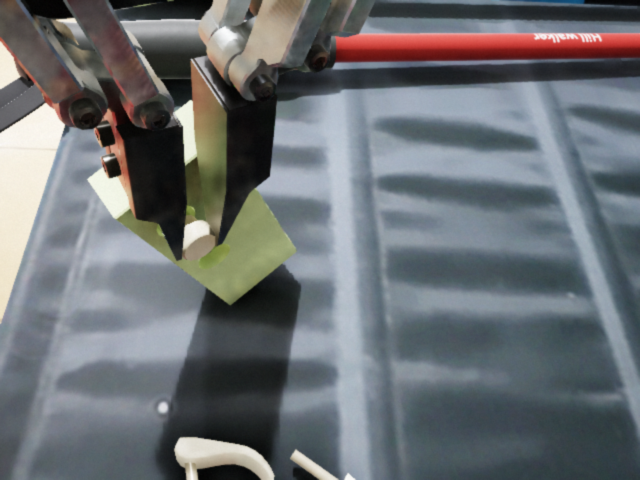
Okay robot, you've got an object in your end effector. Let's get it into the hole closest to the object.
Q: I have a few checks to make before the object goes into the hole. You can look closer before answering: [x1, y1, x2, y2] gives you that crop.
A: [120, 170, 220, 270]
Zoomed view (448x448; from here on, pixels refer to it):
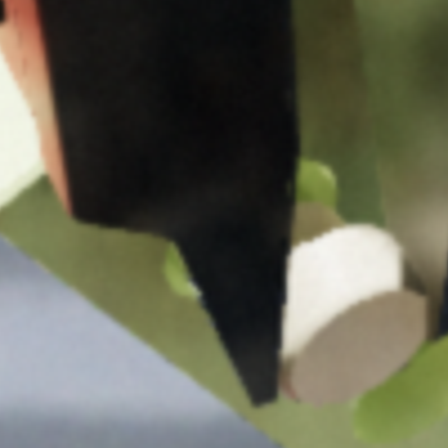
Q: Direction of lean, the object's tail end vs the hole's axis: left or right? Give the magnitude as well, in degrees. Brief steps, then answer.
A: Leading end at (285, 245)
10 mm back along its center line: (362, 348)
If it were straight, that would be at (363, 349)
The difference has a component of 0.3 px left
At about 15.36 px/mm, that's 0.3 / 15.36 = 0.0 mm
Its tail end leans asin(0.0 / 10) = 0° that way
=> 0 degrees
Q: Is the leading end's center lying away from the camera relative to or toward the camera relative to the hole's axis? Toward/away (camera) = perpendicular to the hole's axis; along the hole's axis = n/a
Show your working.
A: Leading end at (285, 245), hole at (252, 230)
Gap along the axis ≈ 4.6 mm
Pushed straight in, it lands at (250, 198)
Its miss has a component of 27.9 px toward the camera
Scale that way ≈ 8.0 px/mm
Offset = 27.9 / 8.0 = 3.5 mm
=> toward
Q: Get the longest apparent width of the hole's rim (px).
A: 198 px
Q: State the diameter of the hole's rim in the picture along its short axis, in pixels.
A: 105 px
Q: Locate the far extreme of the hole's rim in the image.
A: (283, 271)
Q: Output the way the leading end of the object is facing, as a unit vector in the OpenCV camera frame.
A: [-0.60, -0.69, 0.40]
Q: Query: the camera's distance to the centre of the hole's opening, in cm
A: 18.7 cm
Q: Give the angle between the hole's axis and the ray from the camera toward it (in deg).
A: 57 degrees
